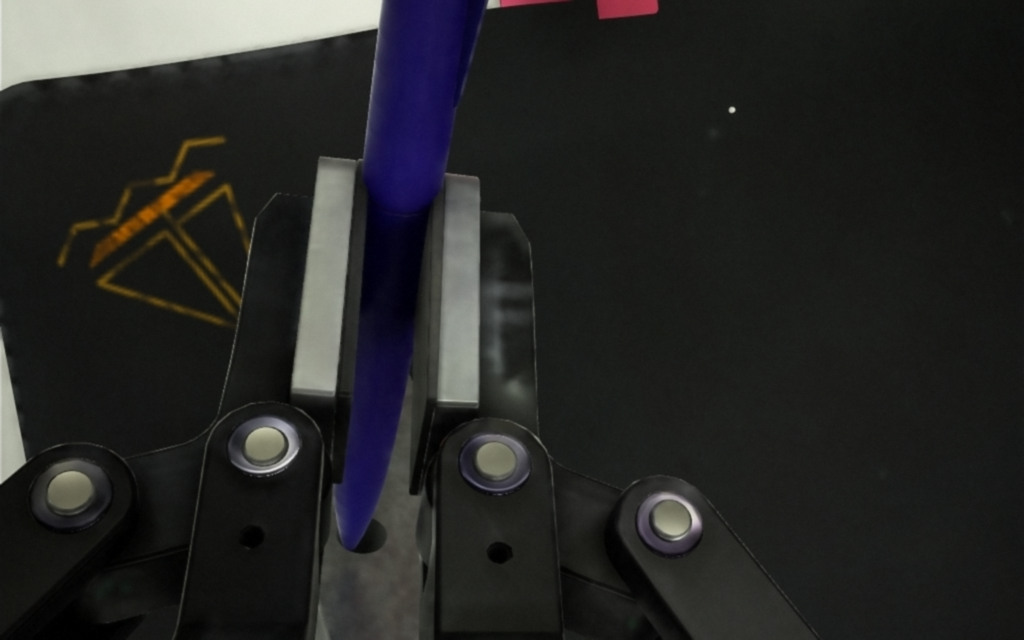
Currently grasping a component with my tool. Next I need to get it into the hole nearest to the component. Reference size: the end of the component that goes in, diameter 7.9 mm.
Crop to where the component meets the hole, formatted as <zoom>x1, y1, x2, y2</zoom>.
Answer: <zoom>240, 370, 480, 610</zoom>
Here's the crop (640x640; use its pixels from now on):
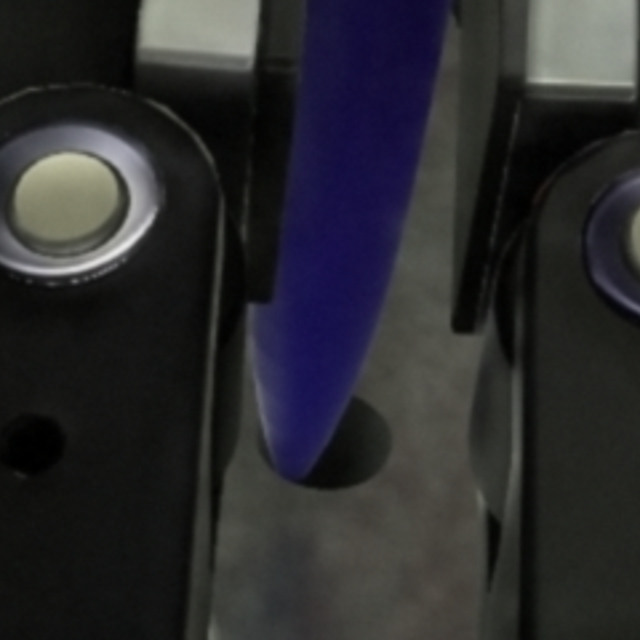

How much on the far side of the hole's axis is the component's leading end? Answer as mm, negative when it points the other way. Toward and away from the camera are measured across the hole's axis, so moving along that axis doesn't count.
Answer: -6

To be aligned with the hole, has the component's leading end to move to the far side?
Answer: Yes

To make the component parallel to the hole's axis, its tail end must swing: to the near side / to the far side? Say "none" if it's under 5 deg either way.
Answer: Far side

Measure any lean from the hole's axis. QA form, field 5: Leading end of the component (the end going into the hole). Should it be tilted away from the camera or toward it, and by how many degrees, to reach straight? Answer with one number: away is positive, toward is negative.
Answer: -13°
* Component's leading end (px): (292, 466)
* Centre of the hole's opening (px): (324, 438)
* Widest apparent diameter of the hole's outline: 136 px
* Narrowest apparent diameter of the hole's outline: 99 px
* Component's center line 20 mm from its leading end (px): (315, 306)
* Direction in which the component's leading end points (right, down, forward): [-0.18, 0.67, 0.72]
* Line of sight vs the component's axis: 30 deg
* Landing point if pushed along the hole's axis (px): (287, 495)
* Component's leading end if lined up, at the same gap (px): (328, 409)
